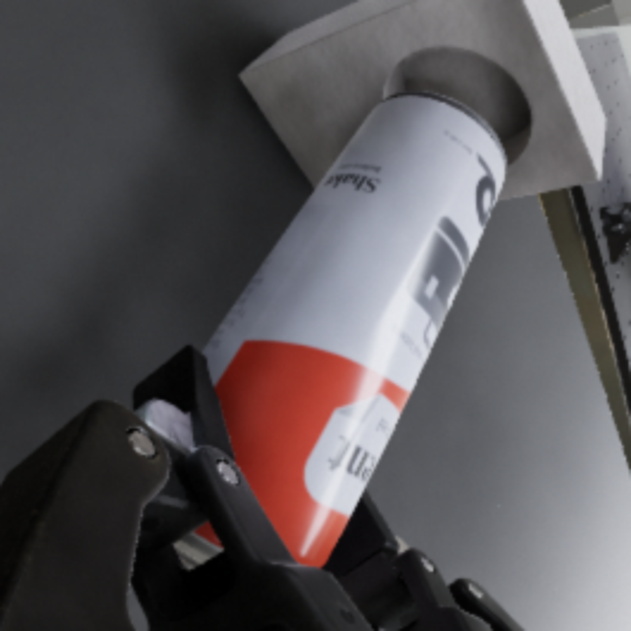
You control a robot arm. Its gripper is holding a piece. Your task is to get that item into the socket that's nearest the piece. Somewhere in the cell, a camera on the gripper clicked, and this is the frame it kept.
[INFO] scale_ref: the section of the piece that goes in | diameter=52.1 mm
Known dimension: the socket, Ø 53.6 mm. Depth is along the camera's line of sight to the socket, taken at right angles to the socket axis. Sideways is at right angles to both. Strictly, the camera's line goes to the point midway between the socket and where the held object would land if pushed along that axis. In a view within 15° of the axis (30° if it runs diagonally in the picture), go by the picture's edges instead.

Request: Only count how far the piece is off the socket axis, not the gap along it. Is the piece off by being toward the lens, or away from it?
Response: Away from the lens, 12.4 mm.
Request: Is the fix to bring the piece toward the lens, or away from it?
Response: Toward the lens, 12.4 mm.
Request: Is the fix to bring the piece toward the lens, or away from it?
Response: Toward the lens, 12.4 mm.
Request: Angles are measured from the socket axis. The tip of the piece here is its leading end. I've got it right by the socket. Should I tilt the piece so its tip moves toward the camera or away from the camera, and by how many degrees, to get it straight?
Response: Tip away from the camera, 8°
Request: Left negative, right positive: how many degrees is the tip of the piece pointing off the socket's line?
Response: 2°
